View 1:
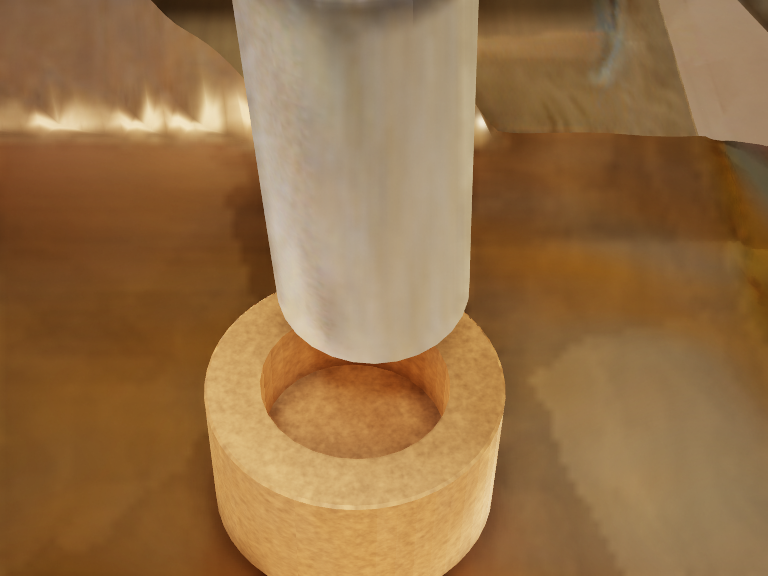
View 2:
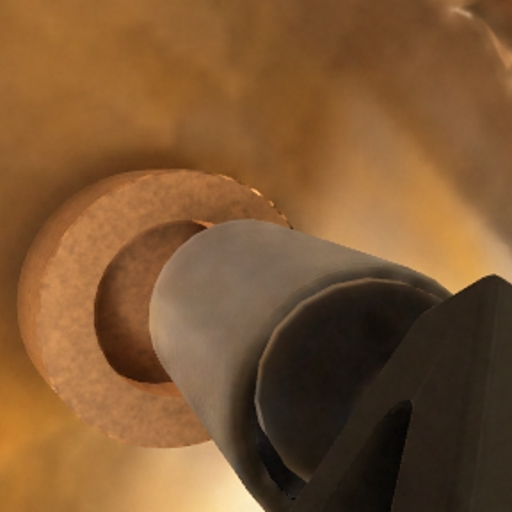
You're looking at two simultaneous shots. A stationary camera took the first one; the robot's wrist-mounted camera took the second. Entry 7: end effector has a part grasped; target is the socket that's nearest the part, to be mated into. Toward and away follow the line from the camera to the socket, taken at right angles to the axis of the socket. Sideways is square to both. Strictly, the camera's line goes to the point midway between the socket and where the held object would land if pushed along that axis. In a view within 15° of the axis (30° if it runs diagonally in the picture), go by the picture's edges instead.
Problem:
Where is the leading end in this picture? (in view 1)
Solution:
(373, 285)

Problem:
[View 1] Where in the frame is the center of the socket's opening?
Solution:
(355, 381)

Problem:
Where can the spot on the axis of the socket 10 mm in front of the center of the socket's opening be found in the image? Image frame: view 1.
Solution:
(355, 352)

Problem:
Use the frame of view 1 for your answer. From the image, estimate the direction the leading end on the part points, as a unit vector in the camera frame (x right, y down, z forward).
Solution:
[0.00, 0.61, 0.79]

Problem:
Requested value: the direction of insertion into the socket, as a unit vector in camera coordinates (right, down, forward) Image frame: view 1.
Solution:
[-0.02, 0.69, 0.73]

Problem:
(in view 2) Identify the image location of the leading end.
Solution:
(241, 309)

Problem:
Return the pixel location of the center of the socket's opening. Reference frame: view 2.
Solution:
(183, 307)

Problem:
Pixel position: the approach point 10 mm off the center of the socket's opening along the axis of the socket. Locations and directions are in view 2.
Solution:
(194, 312)

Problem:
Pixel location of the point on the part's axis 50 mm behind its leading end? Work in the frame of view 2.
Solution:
(296, 354)

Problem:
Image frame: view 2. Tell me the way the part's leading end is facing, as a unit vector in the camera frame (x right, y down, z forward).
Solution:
[-0.41, 0.02, 0.91]

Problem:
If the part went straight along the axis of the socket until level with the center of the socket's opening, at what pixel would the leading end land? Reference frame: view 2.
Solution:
(211, 298)

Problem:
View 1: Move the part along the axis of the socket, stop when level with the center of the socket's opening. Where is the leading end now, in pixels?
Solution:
(371, 360)

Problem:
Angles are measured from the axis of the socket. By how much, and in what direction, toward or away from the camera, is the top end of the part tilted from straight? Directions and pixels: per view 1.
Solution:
6° toward the camera

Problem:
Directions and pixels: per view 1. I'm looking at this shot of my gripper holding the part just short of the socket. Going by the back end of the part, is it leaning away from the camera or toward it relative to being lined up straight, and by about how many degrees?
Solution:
Toward the camera, 6°

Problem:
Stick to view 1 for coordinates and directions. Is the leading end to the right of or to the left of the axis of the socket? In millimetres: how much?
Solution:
Right, 3.6 mm

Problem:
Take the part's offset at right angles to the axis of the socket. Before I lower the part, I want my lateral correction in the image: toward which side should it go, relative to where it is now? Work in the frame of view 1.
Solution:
The left.

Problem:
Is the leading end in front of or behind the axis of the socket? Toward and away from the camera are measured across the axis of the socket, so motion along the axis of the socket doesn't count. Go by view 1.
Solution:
Behind

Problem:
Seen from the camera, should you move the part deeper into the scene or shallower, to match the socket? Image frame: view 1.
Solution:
Shallower

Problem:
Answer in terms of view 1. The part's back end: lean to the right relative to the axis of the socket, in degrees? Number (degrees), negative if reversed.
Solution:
-1

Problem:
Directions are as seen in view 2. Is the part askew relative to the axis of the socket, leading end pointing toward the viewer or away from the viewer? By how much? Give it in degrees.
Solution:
Away, 3°

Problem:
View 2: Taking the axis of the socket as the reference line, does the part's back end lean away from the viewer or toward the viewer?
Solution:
Toward
